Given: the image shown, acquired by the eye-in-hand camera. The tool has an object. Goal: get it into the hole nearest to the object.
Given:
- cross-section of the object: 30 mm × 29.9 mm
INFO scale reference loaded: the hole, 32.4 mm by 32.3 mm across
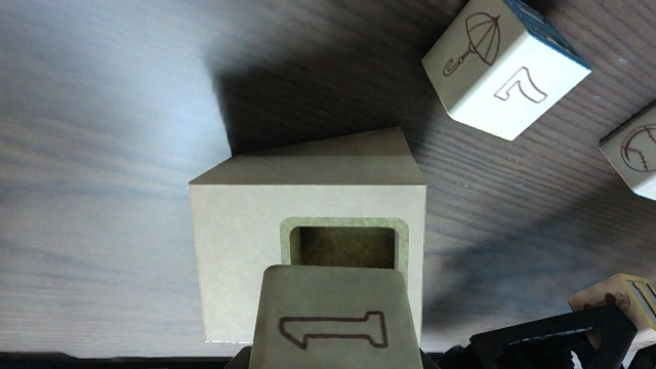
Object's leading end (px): (330,311)
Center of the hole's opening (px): (344,277)
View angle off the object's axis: 52°
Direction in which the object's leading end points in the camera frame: [-0.01, -0.58, 0.81]
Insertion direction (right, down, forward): [0.09, -0.25, 0.96]
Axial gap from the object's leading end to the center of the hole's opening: 30 mm
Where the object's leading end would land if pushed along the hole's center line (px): (339,256)
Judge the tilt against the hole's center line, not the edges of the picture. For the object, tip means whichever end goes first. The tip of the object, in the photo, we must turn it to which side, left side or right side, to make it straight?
right
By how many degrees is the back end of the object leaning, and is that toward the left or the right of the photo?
8°, toward the right.
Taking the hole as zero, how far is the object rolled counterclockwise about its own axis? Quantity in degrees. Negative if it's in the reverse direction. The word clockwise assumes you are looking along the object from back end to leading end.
-6
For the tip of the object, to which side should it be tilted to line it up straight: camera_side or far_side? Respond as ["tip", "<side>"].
["tip", "far_side"]
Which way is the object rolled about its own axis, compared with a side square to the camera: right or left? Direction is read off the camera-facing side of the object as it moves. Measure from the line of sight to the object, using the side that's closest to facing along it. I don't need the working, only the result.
Right
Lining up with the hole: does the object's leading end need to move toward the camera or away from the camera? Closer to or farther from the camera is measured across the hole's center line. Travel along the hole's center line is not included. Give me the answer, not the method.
Away
